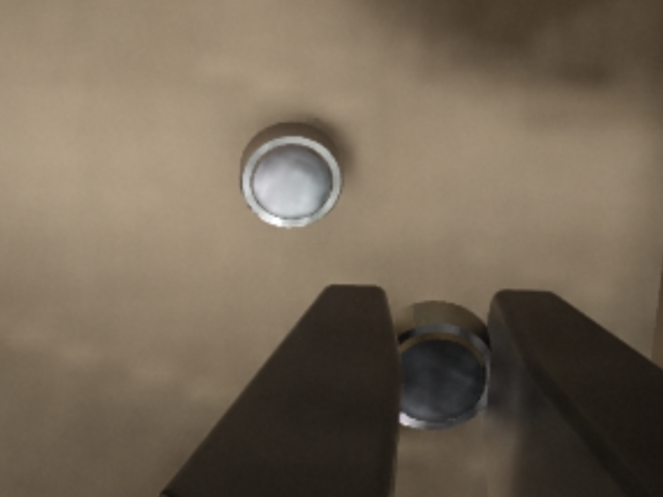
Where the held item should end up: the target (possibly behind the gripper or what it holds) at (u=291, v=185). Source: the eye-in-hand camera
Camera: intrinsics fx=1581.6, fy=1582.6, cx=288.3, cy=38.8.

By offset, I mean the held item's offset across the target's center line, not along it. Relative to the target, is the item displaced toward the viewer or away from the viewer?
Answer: Away from the viewer

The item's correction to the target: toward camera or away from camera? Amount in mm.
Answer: Toward camera, 2.9 mm.
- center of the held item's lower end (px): (431, 354)
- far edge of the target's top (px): (298, 231)
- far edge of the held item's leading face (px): (437, 409)
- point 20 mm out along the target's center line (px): (297, 300)
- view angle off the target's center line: 24°
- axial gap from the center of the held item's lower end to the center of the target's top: 24.6 mm
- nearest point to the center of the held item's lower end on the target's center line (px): (298, 333)
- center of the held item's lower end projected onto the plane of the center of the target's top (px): (401, 203)
